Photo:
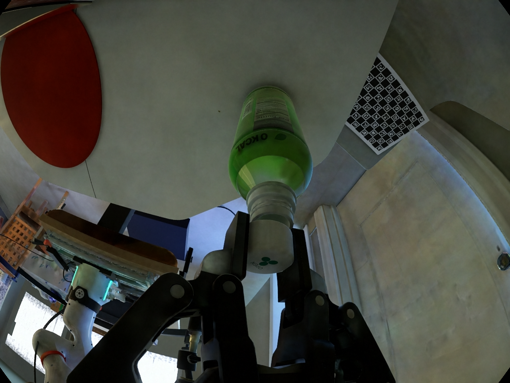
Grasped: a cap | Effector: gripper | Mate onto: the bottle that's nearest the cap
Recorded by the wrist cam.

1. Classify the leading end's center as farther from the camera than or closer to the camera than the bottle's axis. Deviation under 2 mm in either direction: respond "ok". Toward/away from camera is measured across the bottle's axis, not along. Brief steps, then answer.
Leading end at x=265, y=235, bottle at x=272, y=226
Gap along the axis ≈ 6.7 mm
Pushed straight on, it lands at x=265, y=226
Its miss has a component of 0.3 px closer to the camera
Scale that way ≈ 1.11 px/mm
Offset = 0.3 / 1.11 = 0.3 mm
Answer: ok
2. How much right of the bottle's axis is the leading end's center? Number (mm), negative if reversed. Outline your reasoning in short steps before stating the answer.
Leading end at x=265, y=235, bottle at x=272, y=226
Gap along the axis ≈ 6.7 mm
Pushed straight on, it lands at x=265, y=226
Its miss has a component of 6.9 px left
Scale that way ≈ 1.74 px/mm
Offset = 6.9 / 1.74 = 4.0 mm
Answer: -4.0
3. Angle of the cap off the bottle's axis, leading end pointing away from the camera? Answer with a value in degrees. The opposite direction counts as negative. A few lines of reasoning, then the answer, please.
Leading end at x=265, y=235
10 mm back along its center line: x=264, y=250
If it were straight, that would be at x=264, y=250
The difference has a component of 0.5 px farther from the camera
At about 1.03 px/mm, that's 0.5 / 1.03 = 0.5 mm
Its back end leans asin(0.5 / 10) = 3° that way, so its leading end points closer to the camera
Answer: -3
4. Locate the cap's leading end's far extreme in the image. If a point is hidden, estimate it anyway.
x=265, y=249
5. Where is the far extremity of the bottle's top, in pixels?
x=271, y=239
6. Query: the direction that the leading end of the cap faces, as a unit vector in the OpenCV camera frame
[0.04, -0.69, 0.72]
